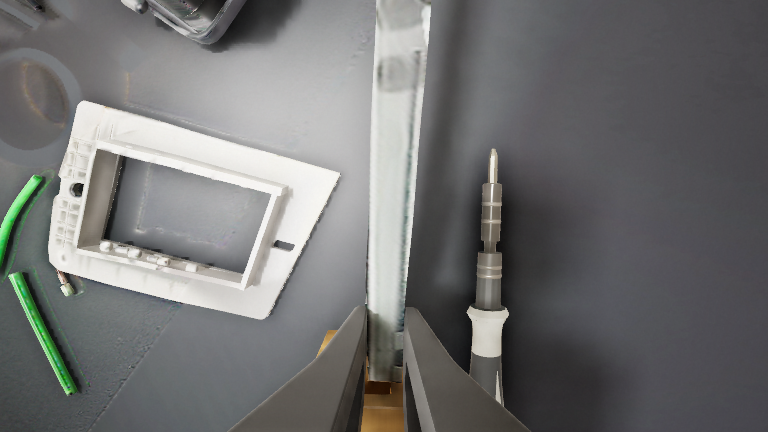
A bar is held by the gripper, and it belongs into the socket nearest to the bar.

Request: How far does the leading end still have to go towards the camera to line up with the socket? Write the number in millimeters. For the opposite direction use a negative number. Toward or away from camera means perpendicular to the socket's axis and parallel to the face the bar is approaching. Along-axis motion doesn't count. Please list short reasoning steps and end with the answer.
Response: Leading end at (385, 369), socket at (370, 382)
Gap along the axis ≈ 3.3 mm
Pushed straight in, it lands at (384, 379)
Its miss has a component of 3.5 px farther from the camera
Scale that way ≈ 1.55 px/mm
Offset = 3.5 / 1.55 = 2.3 mm
=> 2.3
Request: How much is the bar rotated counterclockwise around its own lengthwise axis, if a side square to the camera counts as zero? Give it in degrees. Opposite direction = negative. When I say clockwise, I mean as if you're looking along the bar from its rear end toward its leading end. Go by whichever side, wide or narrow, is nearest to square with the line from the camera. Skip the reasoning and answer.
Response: -1
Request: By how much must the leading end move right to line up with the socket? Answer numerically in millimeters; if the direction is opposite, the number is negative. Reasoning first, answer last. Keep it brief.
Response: Leading end at (385, 369), socket at (370, 382)
Gap along the axis ≈ 3.3 mm
Pushed straight in, it lands at (384, 379)
Its miss has a component of 14.3 px right
Scale that way ≈ 3.25 px/mm
Offset = 14.3 / 3.25 = 4.4 mm
=> -4.4
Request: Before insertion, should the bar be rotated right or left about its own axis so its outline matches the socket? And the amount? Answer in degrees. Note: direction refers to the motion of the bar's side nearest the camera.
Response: 1° right
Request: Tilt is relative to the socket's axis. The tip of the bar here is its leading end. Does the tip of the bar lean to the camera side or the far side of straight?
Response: It leans to the far side, by 19°.
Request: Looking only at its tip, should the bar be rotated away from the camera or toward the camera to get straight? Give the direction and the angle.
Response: Toward the camera, 19°
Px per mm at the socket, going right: 3.3
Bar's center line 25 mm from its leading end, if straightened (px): (388, 289)
